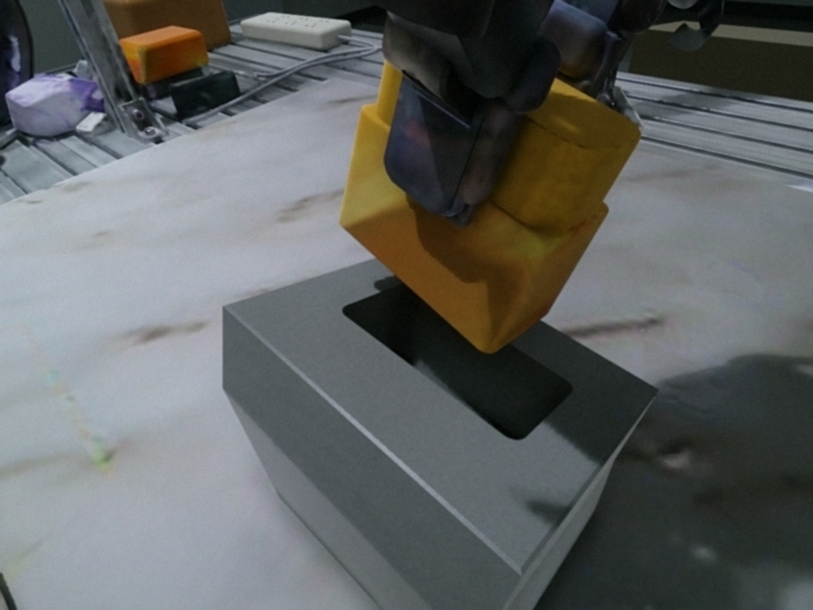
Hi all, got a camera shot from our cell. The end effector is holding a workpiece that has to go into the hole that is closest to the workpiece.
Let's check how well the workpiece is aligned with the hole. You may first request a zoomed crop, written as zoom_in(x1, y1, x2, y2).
zoom_in(300, 70, 760, 530)
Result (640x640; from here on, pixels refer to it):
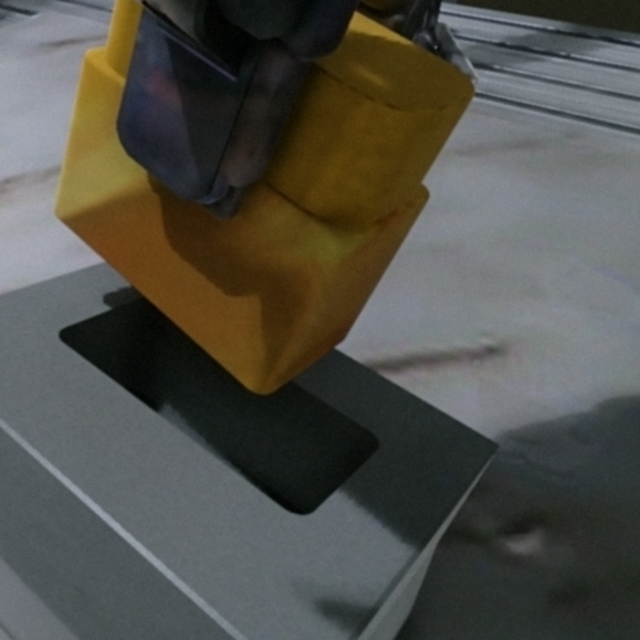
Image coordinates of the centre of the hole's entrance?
[213, 385]
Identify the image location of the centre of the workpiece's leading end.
[196, 271]
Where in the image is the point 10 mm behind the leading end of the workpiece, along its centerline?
[209, 235]
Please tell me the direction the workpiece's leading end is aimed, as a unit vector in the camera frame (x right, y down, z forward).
[-0.23, 0.69, 0.69]
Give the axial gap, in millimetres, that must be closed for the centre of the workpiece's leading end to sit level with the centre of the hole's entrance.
18.0 mm
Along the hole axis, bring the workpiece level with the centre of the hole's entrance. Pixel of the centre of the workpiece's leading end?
[177, 338]
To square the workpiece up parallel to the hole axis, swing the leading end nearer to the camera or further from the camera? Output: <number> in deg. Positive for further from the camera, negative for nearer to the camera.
-11
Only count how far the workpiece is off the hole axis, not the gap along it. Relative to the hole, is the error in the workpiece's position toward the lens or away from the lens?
Away from the lens
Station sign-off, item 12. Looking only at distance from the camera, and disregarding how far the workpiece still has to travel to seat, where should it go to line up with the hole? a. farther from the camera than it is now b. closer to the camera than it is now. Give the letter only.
b
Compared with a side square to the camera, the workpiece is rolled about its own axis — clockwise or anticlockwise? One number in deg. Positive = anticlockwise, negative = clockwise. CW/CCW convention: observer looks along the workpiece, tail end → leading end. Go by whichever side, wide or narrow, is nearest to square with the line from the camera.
-30
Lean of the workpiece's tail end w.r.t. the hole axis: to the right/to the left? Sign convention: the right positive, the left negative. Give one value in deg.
5
